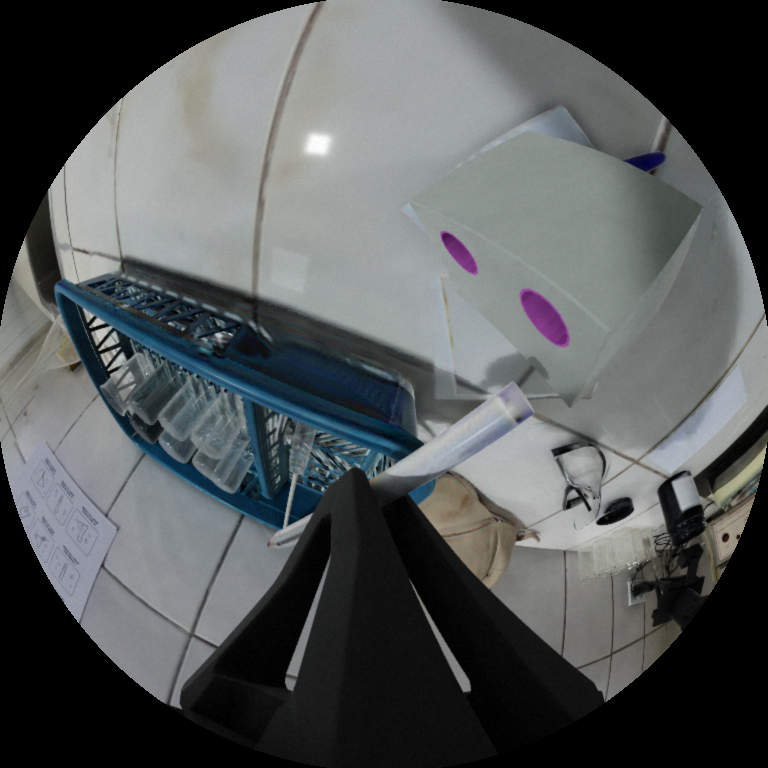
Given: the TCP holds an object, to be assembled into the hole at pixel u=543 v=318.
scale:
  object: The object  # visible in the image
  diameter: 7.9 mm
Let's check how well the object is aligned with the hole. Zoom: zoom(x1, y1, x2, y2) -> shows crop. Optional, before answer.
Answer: zoom(430, 250, 730, 550)
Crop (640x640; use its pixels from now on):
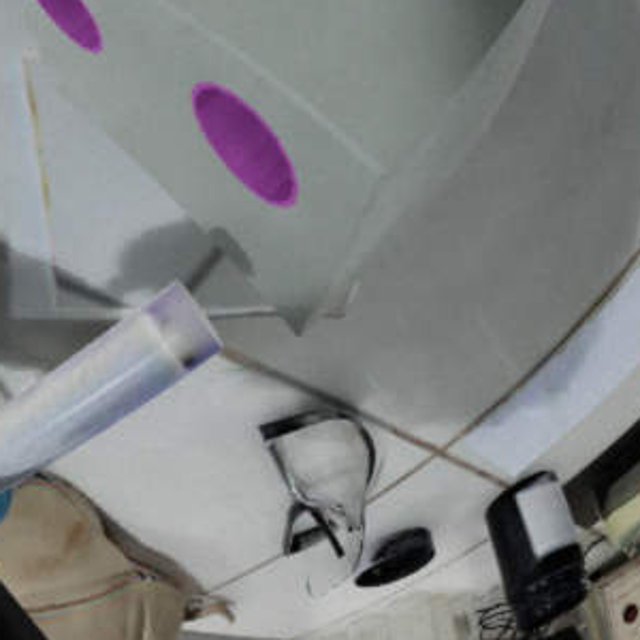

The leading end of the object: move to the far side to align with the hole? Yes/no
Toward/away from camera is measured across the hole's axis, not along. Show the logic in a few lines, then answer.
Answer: Leading end at [200, 313], hole at [243, 146]
Gap along the axis ≈ 12.0 mm
Pushed straight in, it lands at [290, 233]
Its miss has a component of 19.1 px to the far side
Scale that way ≈ 3.96 px/mm
Offset = 19.1 / 3.96 = 4.8 mm
Answer: no

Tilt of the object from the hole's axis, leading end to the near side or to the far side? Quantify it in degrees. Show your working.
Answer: If it were straight, the object would be seen about 80° from end-on
It's seen about 95° from end-on
Its rear end leans 95 - 80 = 15° to the far side, so its leading end points to the near side
Answer: near side, 15°
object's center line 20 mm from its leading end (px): [39, 426]
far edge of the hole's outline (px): [228, 166]
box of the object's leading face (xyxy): [176, 279, 224, 348]
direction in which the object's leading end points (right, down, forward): [0.66, -0.60, -0.45]
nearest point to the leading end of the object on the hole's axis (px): [146, 229]
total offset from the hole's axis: 10.1 mm
